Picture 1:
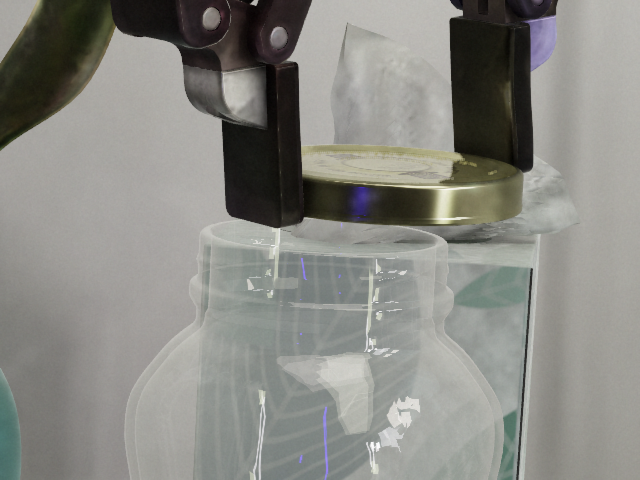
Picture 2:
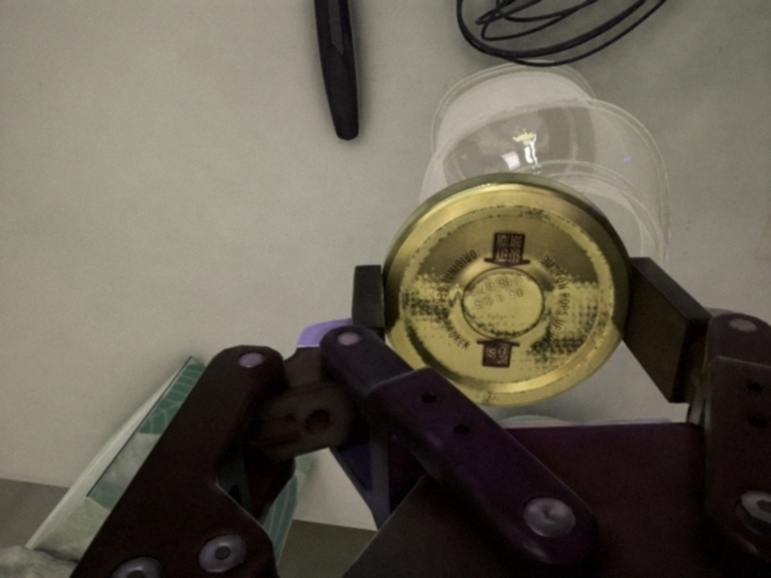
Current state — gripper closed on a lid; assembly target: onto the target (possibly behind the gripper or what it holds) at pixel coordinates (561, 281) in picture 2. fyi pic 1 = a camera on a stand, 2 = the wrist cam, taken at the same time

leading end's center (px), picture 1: (382, 202)
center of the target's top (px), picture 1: (324, 235)
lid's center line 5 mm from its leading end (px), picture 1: (383, 181)
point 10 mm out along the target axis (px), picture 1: (326, 192)
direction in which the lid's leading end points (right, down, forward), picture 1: [-0.05, 0.98, 0.17]
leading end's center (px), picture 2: (501, 290)
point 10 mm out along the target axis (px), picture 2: (566, 297)
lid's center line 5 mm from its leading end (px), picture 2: (502, 298)
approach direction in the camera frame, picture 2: [0.11, -0.45, 0.89]
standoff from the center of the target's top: 6.9 mm
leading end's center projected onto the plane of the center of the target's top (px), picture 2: (499, 279)
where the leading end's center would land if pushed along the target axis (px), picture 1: (381, 231)
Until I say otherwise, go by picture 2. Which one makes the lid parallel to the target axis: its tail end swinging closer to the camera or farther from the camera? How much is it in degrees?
1 deg farther
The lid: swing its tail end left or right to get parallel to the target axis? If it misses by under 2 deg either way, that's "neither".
neither
